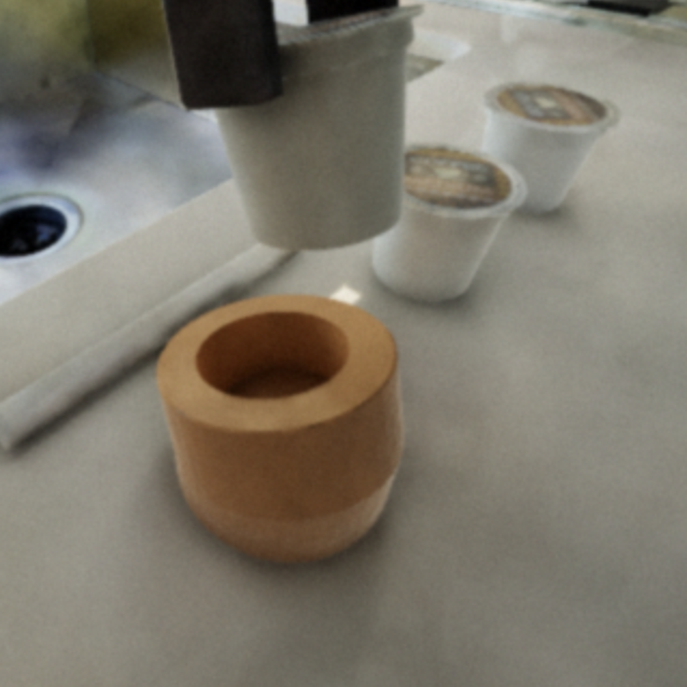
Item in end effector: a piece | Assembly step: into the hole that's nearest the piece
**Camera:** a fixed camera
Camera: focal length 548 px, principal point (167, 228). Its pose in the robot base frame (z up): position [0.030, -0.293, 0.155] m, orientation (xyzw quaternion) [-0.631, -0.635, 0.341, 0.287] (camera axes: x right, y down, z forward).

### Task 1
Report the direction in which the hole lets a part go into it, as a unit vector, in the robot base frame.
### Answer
[0.29, 0.16, -0.94]

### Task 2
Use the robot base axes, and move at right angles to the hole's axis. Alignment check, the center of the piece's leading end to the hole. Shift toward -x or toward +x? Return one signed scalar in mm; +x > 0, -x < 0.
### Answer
+0.7

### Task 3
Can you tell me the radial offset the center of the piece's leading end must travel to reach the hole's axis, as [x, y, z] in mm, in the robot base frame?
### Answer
[0.7, -17.8, -2.8]

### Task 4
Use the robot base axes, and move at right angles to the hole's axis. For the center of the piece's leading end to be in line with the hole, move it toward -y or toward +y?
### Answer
-y
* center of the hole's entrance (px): (270, 350)
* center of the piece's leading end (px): (322, 220)
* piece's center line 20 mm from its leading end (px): (312, 142)
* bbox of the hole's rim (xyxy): [195, 311, 349, 399]
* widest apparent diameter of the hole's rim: 155 px
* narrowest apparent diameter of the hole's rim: 86 px
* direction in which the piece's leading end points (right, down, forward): [0.22, 0.92, 0.34]
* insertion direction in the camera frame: [0.21, 0.92, 0.32]
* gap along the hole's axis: 34.4 mm
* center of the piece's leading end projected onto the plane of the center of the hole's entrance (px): (337, 340)
